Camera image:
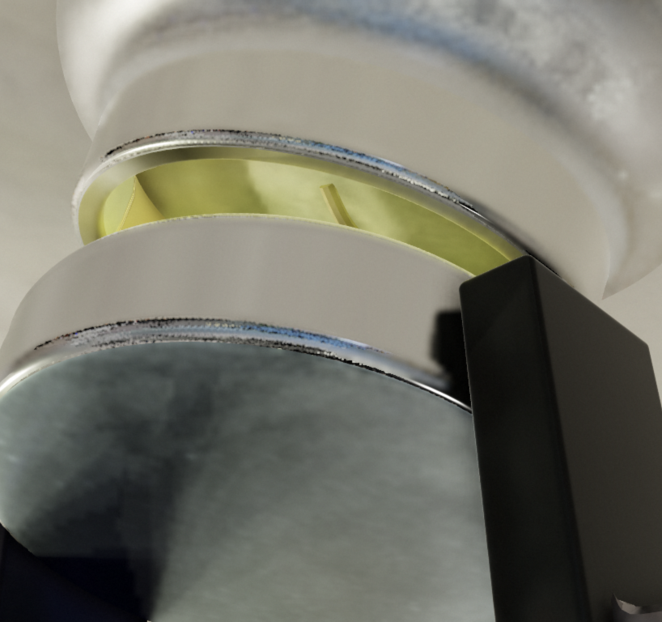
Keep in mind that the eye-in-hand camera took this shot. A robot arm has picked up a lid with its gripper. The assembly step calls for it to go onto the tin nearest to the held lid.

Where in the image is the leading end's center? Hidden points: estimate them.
[292, 426]

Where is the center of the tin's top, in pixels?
[319, 306]

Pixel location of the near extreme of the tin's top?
[362, 160]

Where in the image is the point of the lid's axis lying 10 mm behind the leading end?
[276, 505]

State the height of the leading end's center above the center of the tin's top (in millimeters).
13

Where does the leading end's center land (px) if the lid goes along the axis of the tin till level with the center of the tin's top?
[323, 324]

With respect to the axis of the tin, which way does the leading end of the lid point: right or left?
Left

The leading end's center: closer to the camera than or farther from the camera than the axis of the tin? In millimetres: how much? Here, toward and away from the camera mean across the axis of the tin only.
4 mm farther

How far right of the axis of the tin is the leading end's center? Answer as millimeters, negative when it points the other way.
1

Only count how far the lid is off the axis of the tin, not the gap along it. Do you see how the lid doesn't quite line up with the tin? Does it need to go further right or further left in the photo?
It needs to go further left.

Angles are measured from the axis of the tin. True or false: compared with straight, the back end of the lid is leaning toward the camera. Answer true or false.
true
